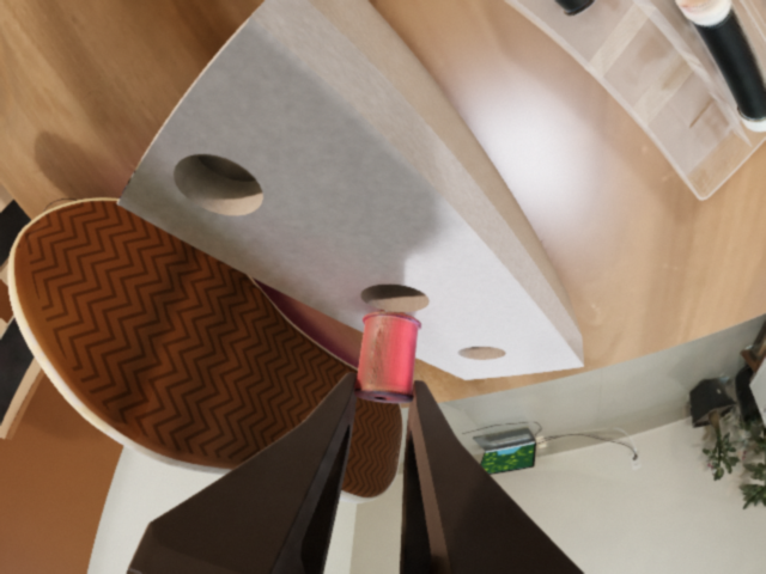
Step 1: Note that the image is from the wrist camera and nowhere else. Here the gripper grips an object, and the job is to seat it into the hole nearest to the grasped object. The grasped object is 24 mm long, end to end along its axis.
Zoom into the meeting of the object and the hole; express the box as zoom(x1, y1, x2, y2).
zoom(310, 270, 480, 440)
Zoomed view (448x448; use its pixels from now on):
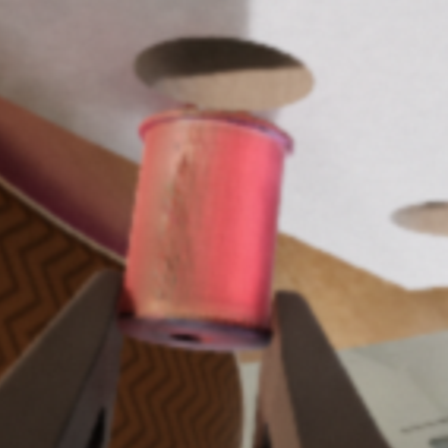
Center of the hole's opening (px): (223, 77)
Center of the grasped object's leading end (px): (217, 133)
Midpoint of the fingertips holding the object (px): (196, 319)
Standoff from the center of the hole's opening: 3.9 mm
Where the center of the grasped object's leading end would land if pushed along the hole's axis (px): (220, 103)
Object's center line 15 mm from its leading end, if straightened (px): (203, 259)
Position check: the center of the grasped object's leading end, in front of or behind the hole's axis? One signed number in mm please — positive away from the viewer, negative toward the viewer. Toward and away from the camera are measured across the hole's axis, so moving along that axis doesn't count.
7.5
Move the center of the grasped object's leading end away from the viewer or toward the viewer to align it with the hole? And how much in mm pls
7.5 mm toward
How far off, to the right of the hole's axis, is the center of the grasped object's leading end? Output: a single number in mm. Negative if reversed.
0.0
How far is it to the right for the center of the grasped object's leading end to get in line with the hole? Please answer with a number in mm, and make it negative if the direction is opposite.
0.0
